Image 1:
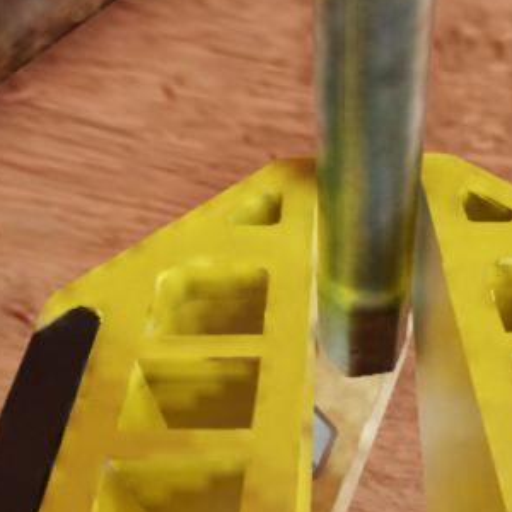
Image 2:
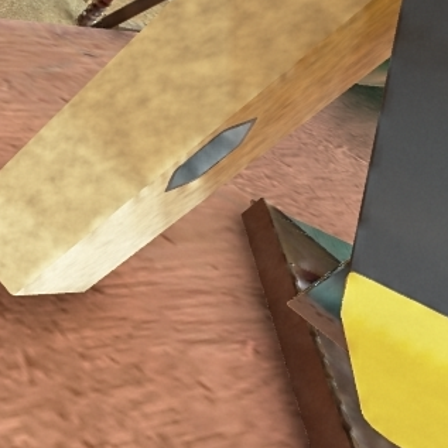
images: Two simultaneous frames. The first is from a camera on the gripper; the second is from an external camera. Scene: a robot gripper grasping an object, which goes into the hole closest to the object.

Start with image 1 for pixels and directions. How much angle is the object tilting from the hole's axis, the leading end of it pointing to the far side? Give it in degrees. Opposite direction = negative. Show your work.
Leading end at (362, 343)
50 mm back along its center line: (373, 36)
If it were straight, that would be at (413, 30)
The difference has a component of 9.2 px to the near side
At about 5.61 px/mm, that's 9.2 / 5.61 = 1.6 mm
Its tail end leans asin(1.6 / 50) = 2° that way, so its leading end points to the far side
So: +2
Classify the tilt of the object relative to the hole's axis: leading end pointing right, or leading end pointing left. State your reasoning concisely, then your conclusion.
Leading end at (362, 343)
50 mm back along its center line: (373, 36)
If it were straight, that would be at (413, 30)
The difference has a component of 40.2 px left
At about 10.3 px/mm, that's 40.2 / 10.3 = 3.9 mm
Its tail end leans asin(3.9 / 50) = 4° that way, so its leading end points right
So: right
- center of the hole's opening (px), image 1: (279, 436)
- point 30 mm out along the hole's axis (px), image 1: (287, 316)
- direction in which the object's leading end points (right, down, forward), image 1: [0.04, 0.69, 0.72]
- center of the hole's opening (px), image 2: (208, 156)
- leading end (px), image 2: (323, 276)
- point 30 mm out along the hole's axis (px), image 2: (371, 285)
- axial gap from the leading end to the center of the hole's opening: 26.0 mm
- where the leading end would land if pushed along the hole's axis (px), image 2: (182, 160)
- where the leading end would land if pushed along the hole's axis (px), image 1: (345, 444)
